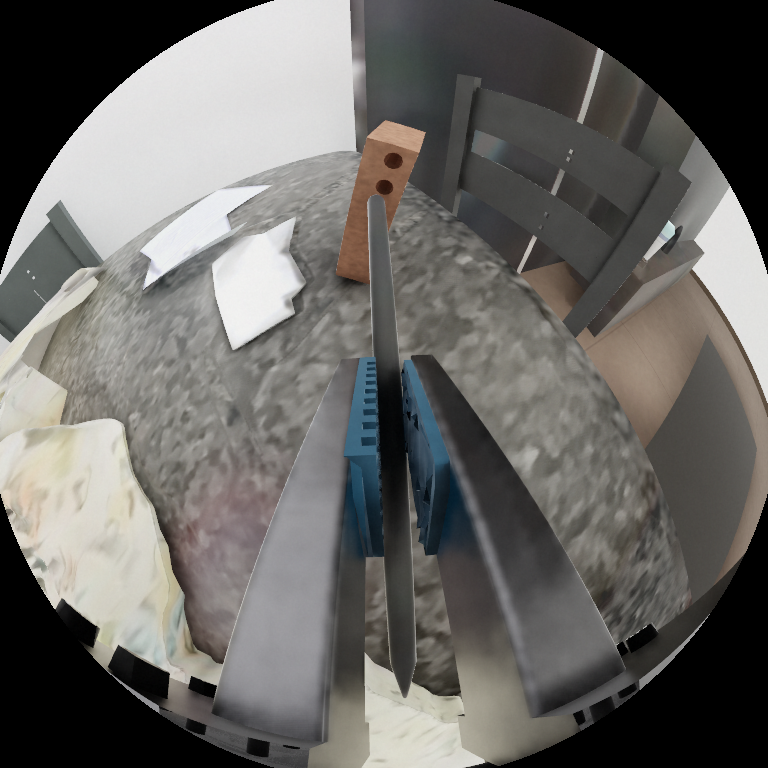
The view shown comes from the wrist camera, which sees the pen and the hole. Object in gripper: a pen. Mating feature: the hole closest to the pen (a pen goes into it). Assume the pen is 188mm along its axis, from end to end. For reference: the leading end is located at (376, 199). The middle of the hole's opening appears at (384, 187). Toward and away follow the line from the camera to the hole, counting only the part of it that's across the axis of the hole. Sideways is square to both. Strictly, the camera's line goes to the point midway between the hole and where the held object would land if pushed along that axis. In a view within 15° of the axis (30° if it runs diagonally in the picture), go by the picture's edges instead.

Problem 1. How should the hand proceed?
Tilt the pen's back end 15° to the left, pivoting on its leading end. Move the pen 1.1 mm to the right and 2.1 mm away from the viewer. Then slide it straight in.

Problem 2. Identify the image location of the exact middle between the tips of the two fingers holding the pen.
(388, 398)

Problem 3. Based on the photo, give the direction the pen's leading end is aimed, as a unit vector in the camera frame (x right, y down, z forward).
[-0.05, -0.95, 0.31]

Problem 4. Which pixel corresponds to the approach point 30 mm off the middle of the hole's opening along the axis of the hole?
(371, 214)

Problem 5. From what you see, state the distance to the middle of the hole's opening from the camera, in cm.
15.0 cm

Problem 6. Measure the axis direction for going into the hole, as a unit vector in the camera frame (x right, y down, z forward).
[0.18, -0.89, 0.41]

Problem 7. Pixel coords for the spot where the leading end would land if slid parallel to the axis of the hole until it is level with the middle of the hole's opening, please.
(383, 183)

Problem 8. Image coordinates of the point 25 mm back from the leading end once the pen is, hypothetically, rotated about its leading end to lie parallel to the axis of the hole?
(362, 227)

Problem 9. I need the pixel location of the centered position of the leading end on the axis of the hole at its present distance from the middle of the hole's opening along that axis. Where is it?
(376, 204)
